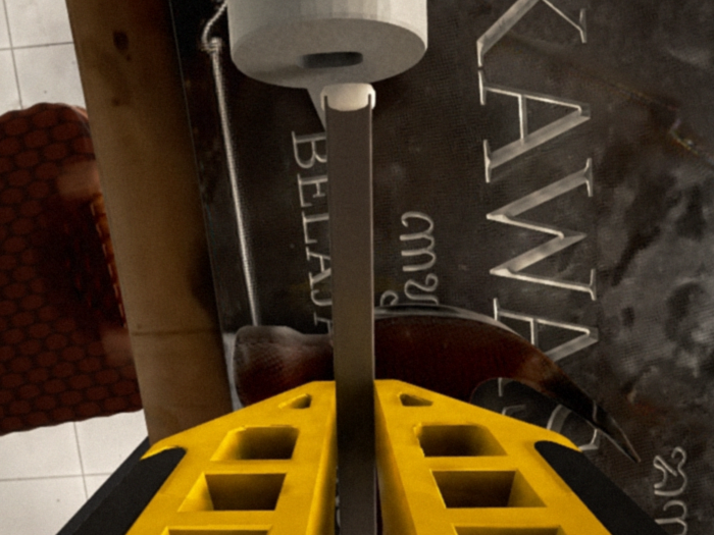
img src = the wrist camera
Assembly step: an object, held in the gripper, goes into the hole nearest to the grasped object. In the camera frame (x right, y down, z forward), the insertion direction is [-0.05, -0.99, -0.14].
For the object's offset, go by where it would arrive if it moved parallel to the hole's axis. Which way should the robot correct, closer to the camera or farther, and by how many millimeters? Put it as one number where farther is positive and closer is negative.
-2 mm
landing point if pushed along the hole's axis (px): [346, 62]
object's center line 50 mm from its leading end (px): [354, 353]
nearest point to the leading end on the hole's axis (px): [330, 82]
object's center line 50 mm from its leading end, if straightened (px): [359, 363]
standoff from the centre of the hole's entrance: 4 mm
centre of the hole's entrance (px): [329, 60]
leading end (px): [347, 84]
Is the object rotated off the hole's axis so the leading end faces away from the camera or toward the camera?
toward
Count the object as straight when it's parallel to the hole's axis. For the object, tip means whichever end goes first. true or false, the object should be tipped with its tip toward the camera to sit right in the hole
false
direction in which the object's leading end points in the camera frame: [-0.03, -0.97, -0.24]
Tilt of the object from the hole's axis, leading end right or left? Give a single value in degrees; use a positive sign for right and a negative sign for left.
1
